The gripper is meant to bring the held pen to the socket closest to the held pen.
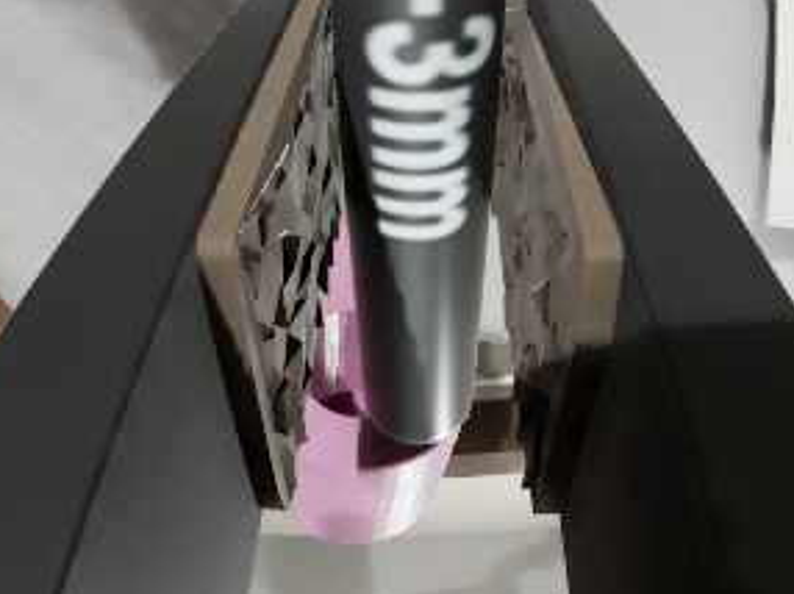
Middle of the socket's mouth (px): (358, 361)
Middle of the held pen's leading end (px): (418, 404)
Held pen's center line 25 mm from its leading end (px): (418, 296)
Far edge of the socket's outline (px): (367, 311)
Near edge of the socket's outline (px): (349, 416)
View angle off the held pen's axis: 32°
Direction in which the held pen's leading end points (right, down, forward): [0.00, 0.80, 0.59]
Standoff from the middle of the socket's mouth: 2.0 mm
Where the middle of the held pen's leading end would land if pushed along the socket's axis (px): (417, 409)
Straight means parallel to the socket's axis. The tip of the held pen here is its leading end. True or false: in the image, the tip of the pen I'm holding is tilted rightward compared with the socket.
True
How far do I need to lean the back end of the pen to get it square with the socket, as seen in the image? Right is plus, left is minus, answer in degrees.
6°
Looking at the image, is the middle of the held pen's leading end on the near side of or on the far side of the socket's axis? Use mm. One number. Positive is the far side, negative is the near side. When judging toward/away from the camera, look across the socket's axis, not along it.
-6.8
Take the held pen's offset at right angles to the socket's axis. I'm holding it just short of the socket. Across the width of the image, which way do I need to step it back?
To the left.
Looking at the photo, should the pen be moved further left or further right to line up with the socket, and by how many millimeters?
Further left, 9.9 mm
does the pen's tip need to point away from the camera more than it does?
yes
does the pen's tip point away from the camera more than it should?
no
